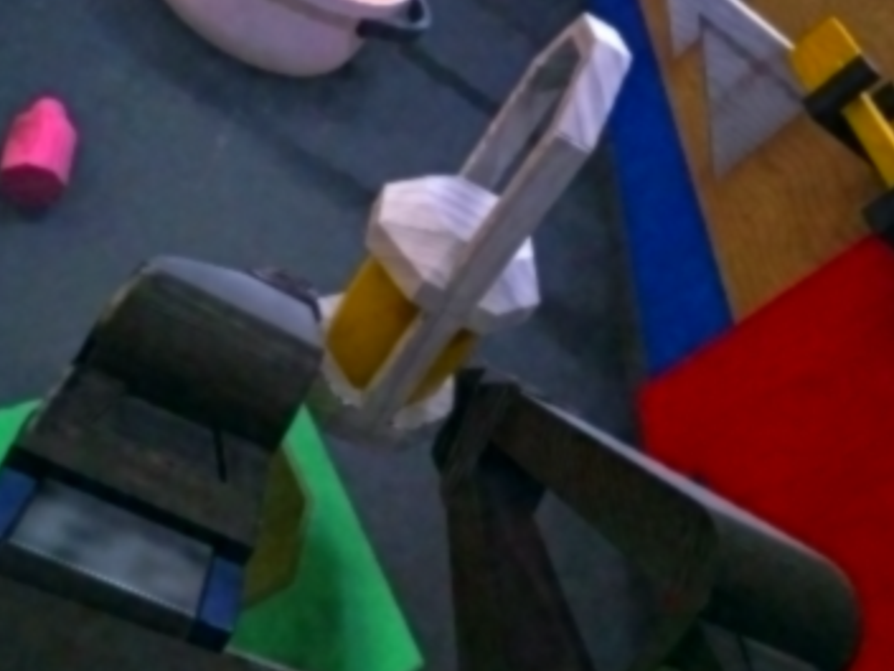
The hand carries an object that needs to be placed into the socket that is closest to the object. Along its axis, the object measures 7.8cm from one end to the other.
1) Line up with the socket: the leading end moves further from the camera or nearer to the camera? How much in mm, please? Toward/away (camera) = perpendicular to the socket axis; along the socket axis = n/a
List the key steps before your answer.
Leading end at (362, 382), socket at (215, 496)
Gap along the axis ≈ 29.9 mm
Pushed straight in, it lands at (285, 452)
Its miss has a component of 82.1 px further from the camera
Scale that way ≈ 4.59 px/mm
Offset = 82.1 / 4.59 = 17.9 mm
Answer: 17.9 mm nearer
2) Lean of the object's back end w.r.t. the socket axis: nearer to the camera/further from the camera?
Further
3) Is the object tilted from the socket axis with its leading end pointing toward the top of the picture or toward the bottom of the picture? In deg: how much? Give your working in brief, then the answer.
Leading end at (362, 382)
50 mm back along its center line: (505, 179)
If it were straight, that would be at (537, 224)
The difference has a component of 55.3 px toward the top of the picture
At about 6.44 px/mm, that's 55.3 / 6.44 = 8.6 mm
Its back end leans asin(8.6 / 50) = 10° that way, so its leading end points toward the bottom of the picture
Answer: 10 deg down
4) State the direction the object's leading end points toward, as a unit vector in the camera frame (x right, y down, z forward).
[-0.49, 0.78, 0.40]
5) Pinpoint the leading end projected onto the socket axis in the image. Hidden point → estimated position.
(293, 423)
